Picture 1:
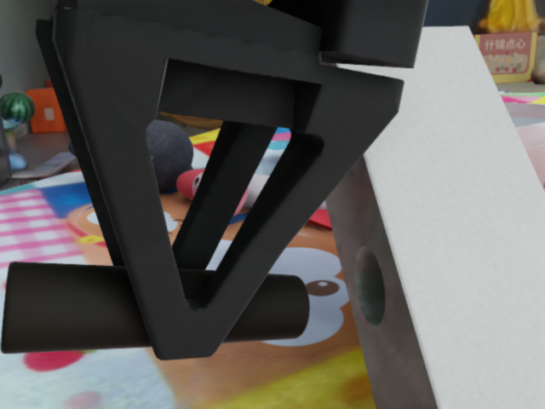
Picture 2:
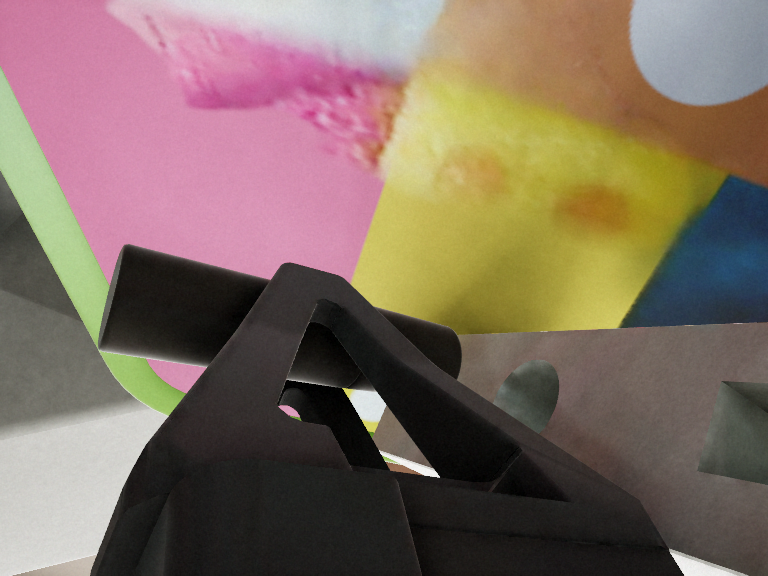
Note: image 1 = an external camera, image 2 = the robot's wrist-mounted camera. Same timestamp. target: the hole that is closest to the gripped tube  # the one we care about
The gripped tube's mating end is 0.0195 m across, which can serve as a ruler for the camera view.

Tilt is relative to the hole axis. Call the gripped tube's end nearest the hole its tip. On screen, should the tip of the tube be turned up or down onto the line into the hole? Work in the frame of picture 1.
up
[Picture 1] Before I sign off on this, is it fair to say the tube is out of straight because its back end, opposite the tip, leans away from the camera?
No
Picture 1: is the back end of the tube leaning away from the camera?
no
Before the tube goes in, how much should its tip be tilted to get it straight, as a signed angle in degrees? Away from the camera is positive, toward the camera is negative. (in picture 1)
-15°
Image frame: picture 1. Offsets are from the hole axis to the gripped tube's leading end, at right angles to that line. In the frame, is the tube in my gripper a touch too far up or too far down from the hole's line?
down
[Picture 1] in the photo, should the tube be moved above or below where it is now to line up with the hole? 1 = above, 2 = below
1
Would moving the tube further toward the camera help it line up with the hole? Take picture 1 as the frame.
No
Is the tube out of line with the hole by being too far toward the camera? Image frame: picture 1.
Yes
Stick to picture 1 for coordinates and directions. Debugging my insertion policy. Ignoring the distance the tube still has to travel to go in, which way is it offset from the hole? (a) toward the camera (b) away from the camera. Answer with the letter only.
a
